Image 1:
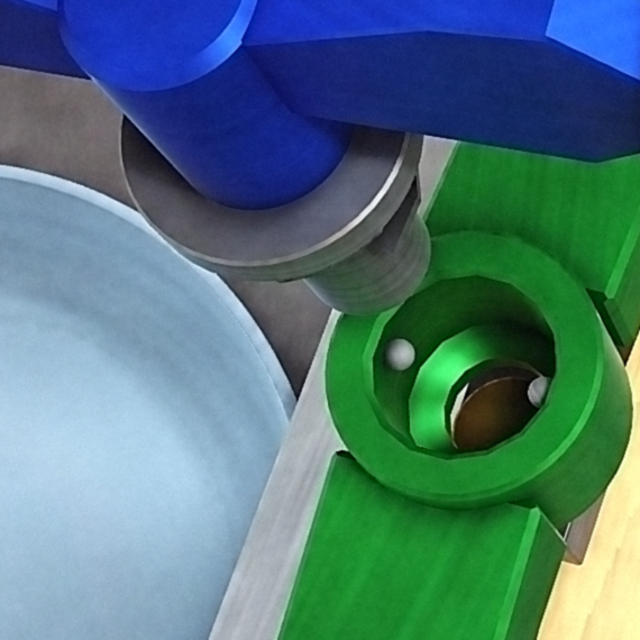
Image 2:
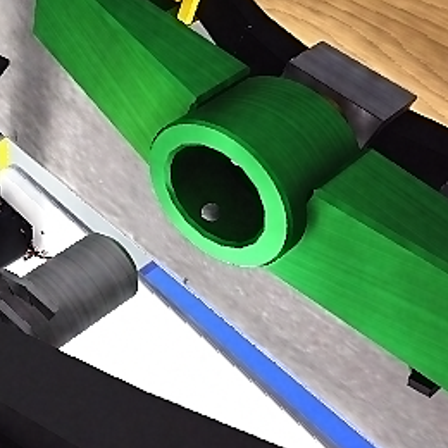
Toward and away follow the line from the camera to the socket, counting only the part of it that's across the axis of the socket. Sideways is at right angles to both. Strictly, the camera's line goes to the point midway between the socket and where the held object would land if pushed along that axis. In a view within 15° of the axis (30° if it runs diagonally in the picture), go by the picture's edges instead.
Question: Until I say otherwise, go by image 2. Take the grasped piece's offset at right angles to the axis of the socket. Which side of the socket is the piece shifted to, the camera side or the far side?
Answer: The camera side, 2.9 mm.

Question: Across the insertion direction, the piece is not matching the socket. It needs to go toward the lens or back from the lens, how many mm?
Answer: Back from the lens, 2.9 mm.
